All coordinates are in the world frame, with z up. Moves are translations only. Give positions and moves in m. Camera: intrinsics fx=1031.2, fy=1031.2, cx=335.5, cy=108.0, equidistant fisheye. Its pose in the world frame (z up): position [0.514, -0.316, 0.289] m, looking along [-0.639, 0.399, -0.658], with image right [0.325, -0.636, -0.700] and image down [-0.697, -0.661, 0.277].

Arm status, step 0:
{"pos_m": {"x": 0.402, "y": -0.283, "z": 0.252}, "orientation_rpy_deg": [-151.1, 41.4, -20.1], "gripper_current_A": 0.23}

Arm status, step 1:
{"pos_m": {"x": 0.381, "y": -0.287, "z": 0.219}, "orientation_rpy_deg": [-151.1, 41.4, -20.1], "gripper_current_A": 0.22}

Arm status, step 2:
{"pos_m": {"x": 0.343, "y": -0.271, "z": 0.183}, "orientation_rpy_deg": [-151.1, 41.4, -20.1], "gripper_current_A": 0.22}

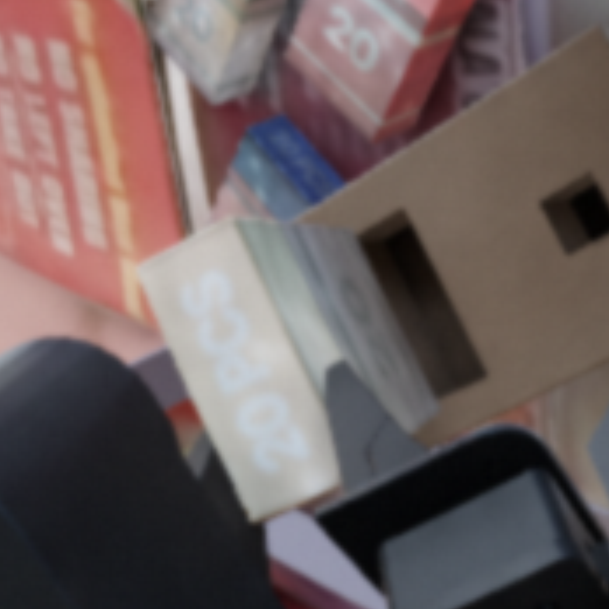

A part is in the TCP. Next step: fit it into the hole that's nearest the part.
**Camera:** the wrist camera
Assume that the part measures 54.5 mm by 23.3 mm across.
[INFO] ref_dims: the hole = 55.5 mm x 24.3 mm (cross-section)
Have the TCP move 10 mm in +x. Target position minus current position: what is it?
{"x": 0.010, "y": 0.000, "z": 0.000}
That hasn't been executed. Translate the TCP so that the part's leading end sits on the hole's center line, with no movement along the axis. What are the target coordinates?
{"x": 0.345, "y": -0.268, "z": 0.182}
